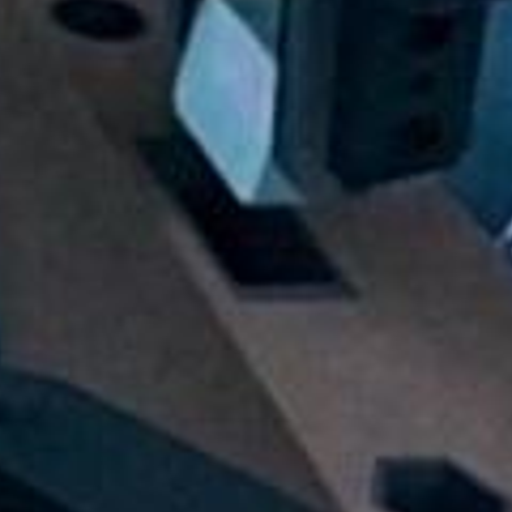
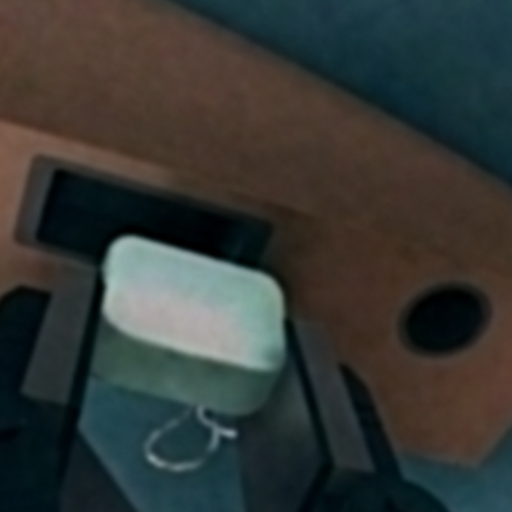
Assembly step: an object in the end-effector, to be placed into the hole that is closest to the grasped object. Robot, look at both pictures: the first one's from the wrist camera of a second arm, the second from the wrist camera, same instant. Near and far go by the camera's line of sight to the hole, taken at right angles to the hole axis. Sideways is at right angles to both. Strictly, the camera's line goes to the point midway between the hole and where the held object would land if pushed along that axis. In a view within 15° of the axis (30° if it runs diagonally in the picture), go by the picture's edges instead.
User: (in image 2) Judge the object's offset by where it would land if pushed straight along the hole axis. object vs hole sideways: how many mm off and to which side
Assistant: 8.0 mm, right
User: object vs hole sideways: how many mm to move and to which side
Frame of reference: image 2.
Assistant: 8.0 mm, left
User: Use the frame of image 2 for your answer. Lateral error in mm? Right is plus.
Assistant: 8.0 mm
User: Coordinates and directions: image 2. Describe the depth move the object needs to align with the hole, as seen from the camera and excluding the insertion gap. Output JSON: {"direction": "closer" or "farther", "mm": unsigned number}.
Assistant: {"direction": "closer", "mm": 5.7}
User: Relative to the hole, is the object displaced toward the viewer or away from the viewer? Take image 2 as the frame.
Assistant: Away from the viewer
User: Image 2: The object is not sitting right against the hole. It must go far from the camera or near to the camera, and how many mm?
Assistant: Near to the camera, by 5.7 mm.
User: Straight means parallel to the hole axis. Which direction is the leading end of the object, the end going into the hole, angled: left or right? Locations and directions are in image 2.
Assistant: right
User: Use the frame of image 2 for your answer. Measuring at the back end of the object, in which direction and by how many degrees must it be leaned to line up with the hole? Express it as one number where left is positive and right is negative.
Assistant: -1.5°
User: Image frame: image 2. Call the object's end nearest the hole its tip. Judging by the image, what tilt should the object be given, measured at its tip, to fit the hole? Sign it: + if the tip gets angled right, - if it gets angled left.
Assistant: -1.5°
